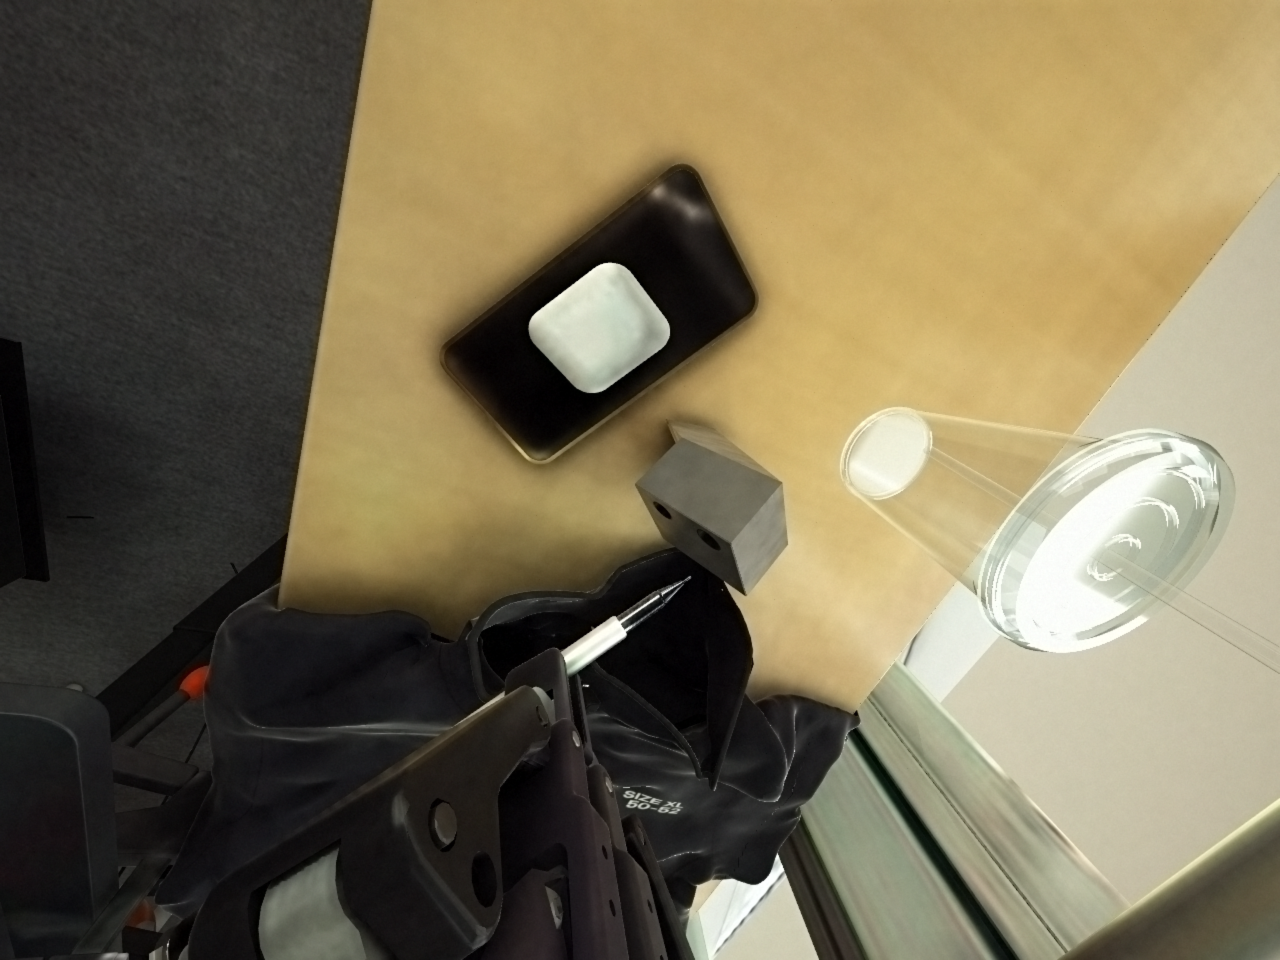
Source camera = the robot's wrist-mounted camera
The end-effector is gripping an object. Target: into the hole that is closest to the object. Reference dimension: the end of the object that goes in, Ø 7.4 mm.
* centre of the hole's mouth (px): (708, 539)
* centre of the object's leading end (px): (690, 576)
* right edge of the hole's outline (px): (719, 549)
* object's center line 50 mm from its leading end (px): (587, 649)
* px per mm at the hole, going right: 2.5
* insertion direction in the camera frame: [0.68, -0.68, 0.29]
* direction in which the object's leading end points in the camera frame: [0.83, -0.51, 0.23]

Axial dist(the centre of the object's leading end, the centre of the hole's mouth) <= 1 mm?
no
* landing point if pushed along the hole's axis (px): (713, 549)
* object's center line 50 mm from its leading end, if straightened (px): (606, 674)

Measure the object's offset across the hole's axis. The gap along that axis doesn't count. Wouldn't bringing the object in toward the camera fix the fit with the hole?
Yes

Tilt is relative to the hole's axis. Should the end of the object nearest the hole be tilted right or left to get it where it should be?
left

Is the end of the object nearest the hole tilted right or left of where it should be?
right

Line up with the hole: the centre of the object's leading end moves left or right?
left

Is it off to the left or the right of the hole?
right

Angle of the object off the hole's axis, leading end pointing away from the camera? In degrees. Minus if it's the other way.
+1
